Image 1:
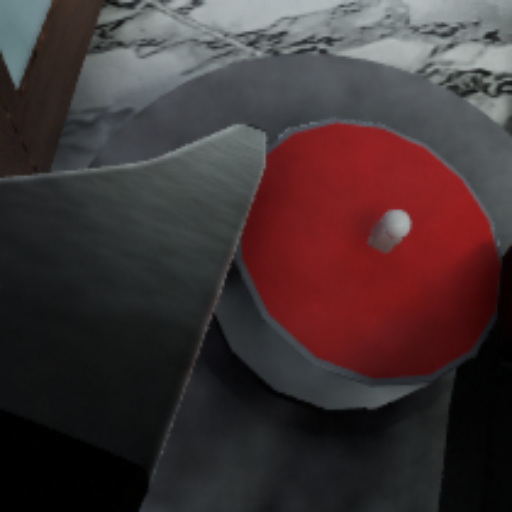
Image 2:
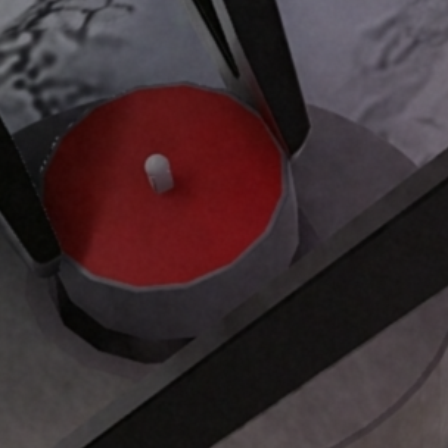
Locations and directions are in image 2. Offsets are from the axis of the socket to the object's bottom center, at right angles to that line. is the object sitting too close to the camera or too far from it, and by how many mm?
too far from the camera, 1.6 mm
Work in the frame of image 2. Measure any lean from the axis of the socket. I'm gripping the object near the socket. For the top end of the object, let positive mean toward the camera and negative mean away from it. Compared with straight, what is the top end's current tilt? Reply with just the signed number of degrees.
12
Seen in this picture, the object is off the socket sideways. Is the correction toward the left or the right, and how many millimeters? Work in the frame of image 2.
Toward the left, 0.6 mm
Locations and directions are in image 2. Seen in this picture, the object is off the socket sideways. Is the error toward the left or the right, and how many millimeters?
Toward the right, 0.6 mm
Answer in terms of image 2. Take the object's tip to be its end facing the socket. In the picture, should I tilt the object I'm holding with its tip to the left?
Yes
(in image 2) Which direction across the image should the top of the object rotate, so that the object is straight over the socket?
Right
